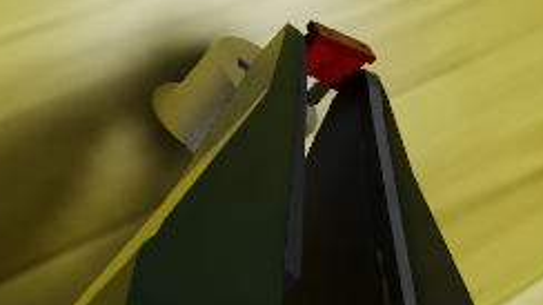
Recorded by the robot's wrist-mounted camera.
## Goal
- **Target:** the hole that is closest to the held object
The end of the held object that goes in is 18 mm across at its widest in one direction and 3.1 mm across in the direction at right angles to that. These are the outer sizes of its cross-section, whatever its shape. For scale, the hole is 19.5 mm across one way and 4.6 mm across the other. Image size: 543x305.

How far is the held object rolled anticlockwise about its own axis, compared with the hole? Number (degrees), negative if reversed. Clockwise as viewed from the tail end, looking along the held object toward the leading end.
21
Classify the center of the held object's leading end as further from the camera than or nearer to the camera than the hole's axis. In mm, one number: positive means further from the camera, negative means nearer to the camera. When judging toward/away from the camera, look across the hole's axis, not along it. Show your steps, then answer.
Leading end at (292, 99), hole at (268, 81)
Gap along the axis ≈ 6.2 mm
Pushed straight in, it lands at (276, 117)
Its miss has a component of 21.0 px nearer to the camera
Scale that way ≈ 1.63 px/mm
Offset = 21.0 / 1.63 = 12.9 mm
Final answer: -12.9
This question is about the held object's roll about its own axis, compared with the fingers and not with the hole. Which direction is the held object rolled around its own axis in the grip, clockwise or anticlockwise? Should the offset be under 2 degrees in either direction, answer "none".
anticlockwise
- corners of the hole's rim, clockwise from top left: (237, 57), (297, 96), (299, 106), (238, 66)
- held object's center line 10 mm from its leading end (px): (319, 69)
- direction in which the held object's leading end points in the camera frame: [-0.60, 0.75, 0.29]
